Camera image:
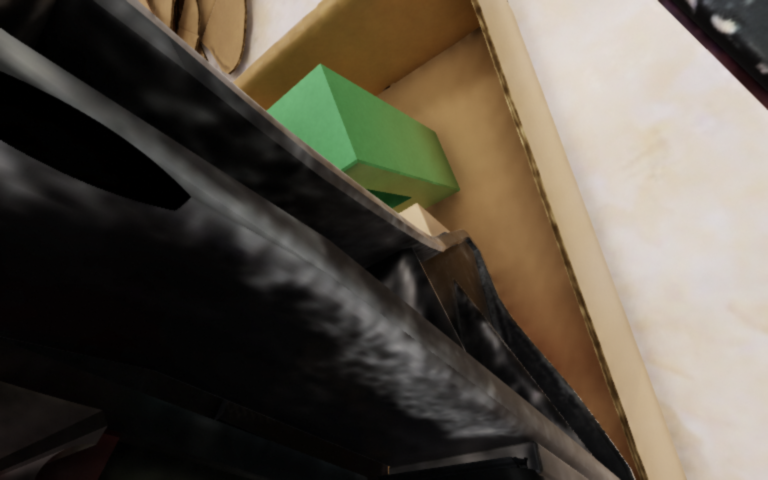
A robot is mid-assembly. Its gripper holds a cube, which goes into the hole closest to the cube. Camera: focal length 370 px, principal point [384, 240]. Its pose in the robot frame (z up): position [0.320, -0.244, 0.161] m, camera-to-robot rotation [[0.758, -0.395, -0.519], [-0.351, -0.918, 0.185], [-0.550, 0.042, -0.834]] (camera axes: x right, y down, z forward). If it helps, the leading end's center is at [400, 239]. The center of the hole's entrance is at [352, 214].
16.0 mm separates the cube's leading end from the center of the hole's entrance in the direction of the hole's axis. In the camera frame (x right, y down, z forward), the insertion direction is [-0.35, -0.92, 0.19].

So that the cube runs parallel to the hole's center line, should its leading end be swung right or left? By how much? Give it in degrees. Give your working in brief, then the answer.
Leading end at [400, 239]
10 mm back along its center line: [408, 262]
If it were straight, that would be at [410, 264]
The difference has a component of 0.9 px left
At about 2.84 px/mm, that's 0.9 / 2.84 = 0.3 mm
Its tail end leans asin(0.3 / 10) = 2° that way, so its leading end points right
=> 2 degrees left
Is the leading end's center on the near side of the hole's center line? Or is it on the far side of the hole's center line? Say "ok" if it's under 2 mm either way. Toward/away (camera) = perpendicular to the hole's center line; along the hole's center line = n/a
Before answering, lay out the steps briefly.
Leading end at [400, 239], hole at [352, 214]
Gap along the axis ≈ 16.0 mm
Pushed straight in, it lands at [384, 199]
Its miss has a component of 3.1 px to the near side
Scale that way ≈ 0.75 px/mm
Offset = 3.1 / 0.75 = 4.1 mm
=> Near side
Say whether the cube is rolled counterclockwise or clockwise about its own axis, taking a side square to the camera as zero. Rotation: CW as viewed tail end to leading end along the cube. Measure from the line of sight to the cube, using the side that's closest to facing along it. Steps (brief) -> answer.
Across its leading end, its midline runs from [366, 258] to [436, 218]
Square to the camera, that would run from [361, 253] to [439, 224]
So it's rolled about 20° counterclockwise
=> Counterclockwise
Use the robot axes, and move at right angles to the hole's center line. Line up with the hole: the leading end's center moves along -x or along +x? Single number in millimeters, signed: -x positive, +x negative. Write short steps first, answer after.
Move right ≈ -13.3 mm, along [0.84, 0.00, -0.54]
Move to the far side ≈ 4.2 mm, along [-0.54, 0.00, -0.84]
x: -13.3 × 0.84 + 4.2 × -0.54 = -13.4 mm
=> 13.4
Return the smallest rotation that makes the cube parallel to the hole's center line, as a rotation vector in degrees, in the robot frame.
[17, 0, -8]
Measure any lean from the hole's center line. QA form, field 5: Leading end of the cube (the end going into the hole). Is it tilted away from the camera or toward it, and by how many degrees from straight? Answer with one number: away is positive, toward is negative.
18°
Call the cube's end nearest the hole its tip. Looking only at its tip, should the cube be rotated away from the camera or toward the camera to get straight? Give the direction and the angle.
Toward the camera, 18°
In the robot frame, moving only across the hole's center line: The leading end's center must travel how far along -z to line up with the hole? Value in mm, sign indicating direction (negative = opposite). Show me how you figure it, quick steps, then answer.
Move right ≈ -13.3 mm, along [0.84, 0.00, -0.54]
Move to the far side ≈ 4.2 mm, along [-0.54, 0.00, -0.84]
z: -13.3 × -0.54 + 4.2 × -0.84 = 3.7 mm
=> -3.7
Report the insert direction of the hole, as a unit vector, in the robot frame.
[0.00, 1.00, 0.00]
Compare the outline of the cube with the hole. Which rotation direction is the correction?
Counterclockwise
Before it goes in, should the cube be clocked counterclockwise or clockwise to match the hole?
counterclockwise
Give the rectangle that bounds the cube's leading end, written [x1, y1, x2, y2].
[342, 201, 452, 268]
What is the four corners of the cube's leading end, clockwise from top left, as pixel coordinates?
[342, 246], [416, 201], [452, 232], [387, 268]
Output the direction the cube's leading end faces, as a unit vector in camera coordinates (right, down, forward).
[-0.28, -0.83, 0.49]
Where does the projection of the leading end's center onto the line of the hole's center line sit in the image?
[366, 253]
